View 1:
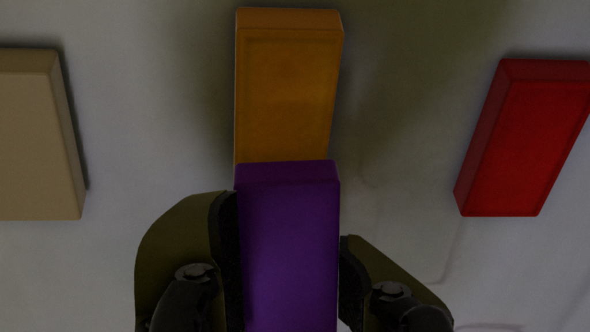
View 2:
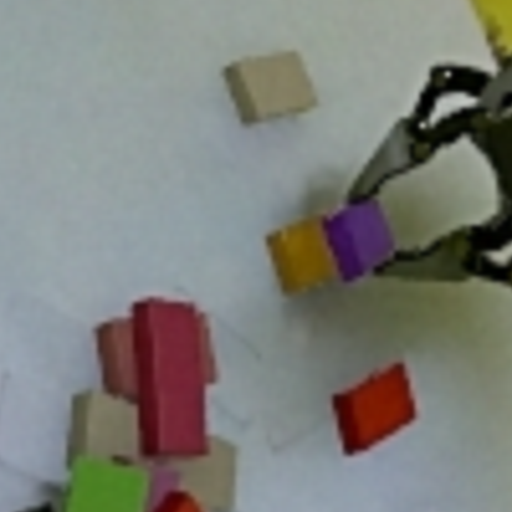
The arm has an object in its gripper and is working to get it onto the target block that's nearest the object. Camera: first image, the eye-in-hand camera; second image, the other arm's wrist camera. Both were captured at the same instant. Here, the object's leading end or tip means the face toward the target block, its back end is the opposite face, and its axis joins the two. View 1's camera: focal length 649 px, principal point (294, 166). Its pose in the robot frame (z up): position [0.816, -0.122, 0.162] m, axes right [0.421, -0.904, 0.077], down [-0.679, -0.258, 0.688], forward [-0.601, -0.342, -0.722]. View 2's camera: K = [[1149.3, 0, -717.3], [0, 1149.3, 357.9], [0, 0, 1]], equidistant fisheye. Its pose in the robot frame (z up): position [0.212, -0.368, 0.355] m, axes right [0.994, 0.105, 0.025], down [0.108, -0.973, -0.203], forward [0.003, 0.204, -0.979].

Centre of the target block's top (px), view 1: (281, 155)
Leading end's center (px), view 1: (287, 242)
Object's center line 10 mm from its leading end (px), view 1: (288, 262)
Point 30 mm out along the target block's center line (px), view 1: (288, 227)
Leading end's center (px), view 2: (349, 240)
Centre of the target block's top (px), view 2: (337, 240)
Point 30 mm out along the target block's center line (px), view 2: (382, 222)
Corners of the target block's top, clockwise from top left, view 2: (280, 228), (368, 195), (387, 252), (301, 291)
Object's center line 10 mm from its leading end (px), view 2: (366, 232)
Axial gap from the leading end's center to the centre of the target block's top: 19.4 mm
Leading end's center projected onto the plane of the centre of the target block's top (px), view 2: (320, 252)
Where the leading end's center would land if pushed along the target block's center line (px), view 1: (283, 197)

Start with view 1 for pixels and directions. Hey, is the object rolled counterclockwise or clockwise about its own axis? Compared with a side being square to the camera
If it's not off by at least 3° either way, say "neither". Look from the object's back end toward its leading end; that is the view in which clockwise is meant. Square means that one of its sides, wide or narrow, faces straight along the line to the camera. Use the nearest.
neither

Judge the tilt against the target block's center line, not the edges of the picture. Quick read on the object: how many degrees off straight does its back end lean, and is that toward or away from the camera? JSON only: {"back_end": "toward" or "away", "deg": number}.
{"back_end": "toward", "deg": 13}

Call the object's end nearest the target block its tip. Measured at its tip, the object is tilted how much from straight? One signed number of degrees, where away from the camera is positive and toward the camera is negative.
+13°

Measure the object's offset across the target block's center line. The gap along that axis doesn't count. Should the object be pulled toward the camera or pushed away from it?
pulled

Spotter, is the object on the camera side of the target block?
No

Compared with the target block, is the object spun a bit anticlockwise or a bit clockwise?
anticlockwise

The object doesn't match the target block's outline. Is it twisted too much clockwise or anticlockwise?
anticlockwise

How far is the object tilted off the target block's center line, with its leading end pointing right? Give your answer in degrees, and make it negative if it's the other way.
0
